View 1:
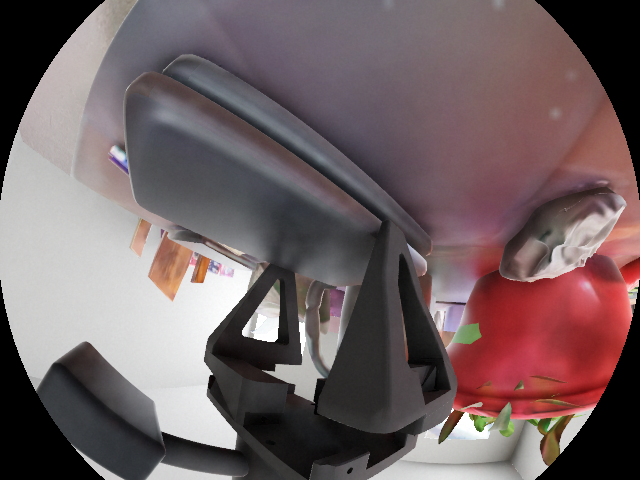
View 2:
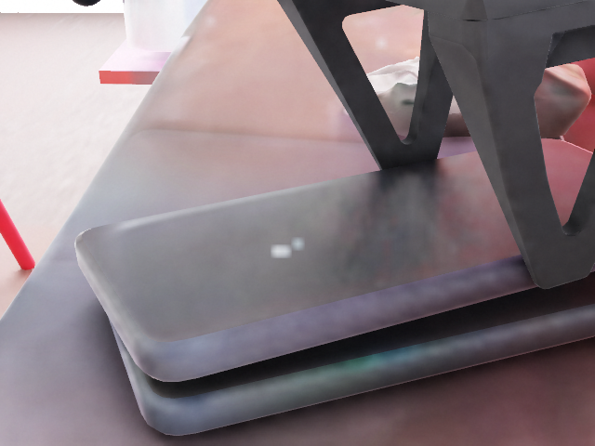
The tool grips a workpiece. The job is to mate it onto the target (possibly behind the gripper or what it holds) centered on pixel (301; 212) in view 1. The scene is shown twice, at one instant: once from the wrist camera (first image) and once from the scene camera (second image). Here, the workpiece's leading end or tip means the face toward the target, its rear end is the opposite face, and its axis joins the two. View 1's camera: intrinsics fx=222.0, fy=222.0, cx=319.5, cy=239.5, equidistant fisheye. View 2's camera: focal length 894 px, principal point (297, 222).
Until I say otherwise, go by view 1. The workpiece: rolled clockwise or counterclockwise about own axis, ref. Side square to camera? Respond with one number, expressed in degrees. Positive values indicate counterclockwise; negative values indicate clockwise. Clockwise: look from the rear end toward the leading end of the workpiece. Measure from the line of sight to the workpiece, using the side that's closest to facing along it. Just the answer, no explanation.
-30
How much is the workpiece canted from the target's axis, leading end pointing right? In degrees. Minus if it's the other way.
-2
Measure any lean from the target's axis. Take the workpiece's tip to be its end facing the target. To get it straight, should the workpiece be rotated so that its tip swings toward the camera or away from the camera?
Toward the camera
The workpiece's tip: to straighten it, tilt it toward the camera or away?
Toward, by 7°.
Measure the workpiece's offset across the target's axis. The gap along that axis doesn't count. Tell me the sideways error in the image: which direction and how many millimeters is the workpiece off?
Left, 7 mm
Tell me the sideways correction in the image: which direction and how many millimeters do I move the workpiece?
Right, 7 mm
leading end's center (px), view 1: (285, 223)
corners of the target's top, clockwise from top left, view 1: (161, 60), (435, 256), (346, 262), (147, 169)
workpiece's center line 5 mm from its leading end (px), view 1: (283, 231)
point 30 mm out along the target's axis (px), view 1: (288, 269)
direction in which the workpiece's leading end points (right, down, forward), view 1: [0.13, -0.90, 0.42]
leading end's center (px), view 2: (387, 252)
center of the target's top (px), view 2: (398, 265)
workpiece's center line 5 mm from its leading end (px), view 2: (386, 236)
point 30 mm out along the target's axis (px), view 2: (402, 172)
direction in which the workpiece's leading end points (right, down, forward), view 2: [0.08, 0.92, 0.38]
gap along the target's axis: 8 mm
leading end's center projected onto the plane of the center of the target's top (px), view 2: (386, 275)
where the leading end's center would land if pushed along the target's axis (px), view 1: (289, 209)
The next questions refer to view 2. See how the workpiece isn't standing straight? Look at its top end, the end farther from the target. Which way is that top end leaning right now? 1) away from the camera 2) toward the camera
1
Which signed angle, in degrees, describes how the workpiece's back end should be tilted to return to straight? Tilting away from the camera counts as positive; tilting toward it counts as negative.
-6°
